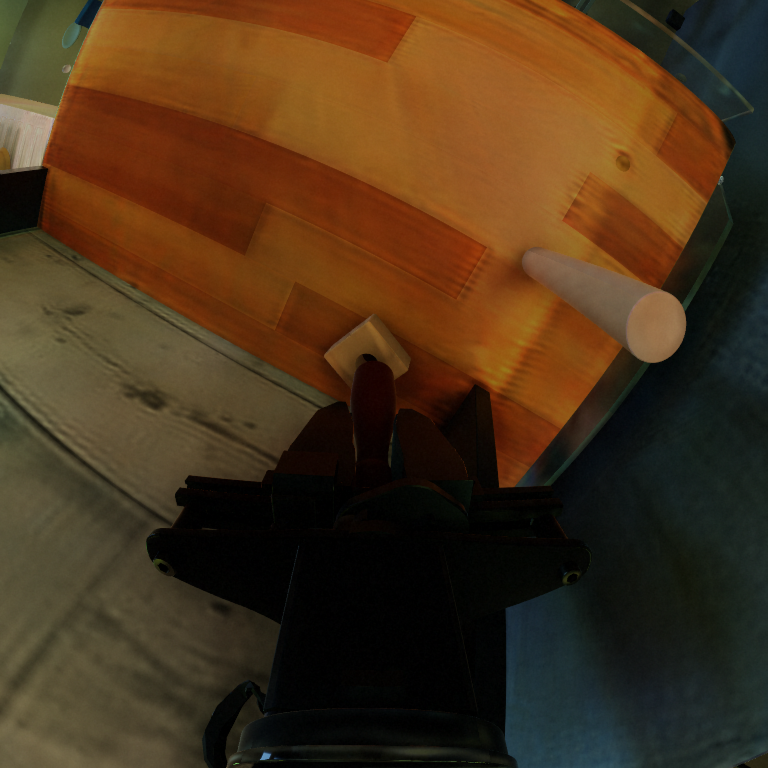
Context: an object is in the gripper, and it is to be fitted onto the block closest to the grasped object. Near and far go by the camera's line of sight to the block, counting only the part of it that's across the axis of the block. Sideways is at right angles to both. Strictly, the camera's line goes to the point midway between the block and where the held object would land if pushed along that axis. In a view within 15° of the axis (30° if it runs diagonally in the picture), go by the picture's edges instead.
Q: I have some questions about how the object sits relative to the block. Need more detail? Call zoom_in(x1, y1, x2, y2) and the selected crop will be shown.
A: zoom_in(290, 280, 520, 510)
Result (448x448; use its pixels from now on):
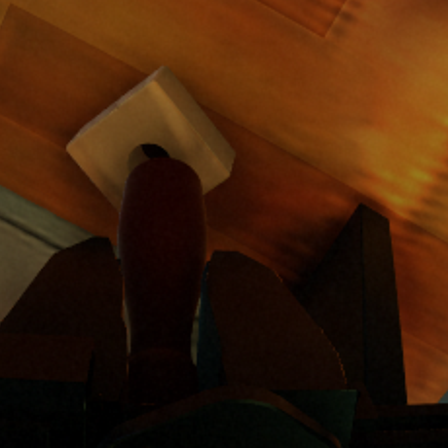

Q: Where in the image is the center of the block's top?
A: (146, 162)

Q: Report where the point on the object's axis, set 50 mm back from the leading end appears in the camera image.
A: (160, 355)

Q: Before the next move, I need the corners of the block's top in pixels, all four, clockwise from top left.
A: (63, 148), (153, 78), (231, 176), (139, 239)

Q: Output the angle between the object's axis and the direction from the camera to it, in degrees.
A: 34.9°

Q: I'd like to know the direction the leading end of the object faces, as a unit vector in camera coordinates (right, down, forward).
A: [-0.01, -0.59, 0.81]

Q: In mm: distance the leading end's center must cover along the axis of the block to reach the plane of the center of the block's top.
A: 16.2 mm

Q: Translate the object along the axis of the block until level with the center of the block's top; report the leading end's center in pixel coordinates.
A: (175, 163)

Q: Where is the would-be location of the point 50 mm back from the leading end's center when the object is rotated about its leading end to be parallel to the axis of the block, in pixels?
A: (111, 304)

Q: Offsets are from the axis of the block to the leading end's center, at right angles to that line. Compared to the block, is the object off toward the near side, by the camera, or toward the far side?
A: Toward the near side, 3.2 mm.

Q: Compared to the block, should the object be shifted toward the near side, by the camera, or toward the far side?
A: Toward the far side, 3.2 mm.

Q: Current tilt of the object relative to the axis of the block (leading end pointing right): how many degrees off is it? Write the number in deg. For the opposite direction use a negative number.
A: -13.4

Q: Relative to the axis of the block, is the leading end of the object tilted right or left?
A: left

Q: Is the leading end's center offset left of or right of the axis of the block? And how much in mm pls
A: right, 6.4 mm

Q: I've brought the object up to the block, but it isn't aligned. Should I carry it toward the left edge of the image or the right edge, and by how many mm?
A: The left edge, 6.4 mm

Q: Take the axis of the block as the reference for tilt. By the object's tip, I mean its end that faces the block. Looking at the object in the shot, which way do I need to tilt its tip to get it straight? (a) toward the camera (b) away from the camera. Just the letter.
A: b
